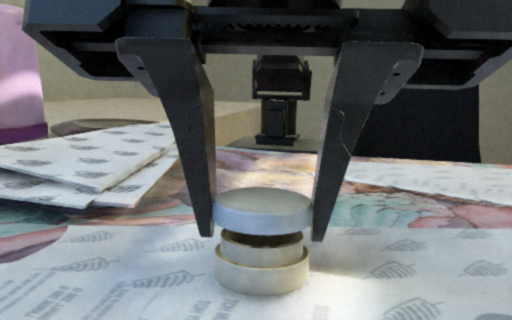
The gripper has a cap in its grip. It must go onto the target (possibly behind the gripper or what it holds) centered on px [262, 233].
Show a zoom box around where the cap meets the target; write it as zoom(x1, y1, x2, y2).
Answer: zoom(190, 140, 360, 310)
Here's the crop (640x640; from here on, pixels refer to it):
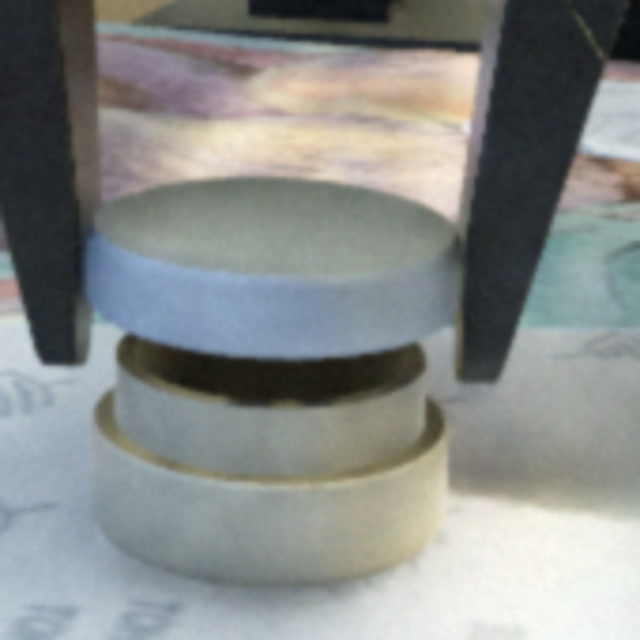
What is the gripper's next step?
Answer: Move the cap 3 mm away from the camera. Then push it straight on.
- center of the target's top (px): [271, 351]
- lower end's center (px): [272, 296]
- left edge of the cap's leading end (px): [86, 290]
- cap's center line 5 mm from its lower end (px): [273, 250]
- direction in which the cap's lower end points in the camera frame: [-0.03, 0.98, 0.18]
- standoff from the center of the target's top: 7 mm
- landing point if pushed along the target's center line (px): [270, 360]
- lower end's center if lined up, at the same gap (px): [272, 288]
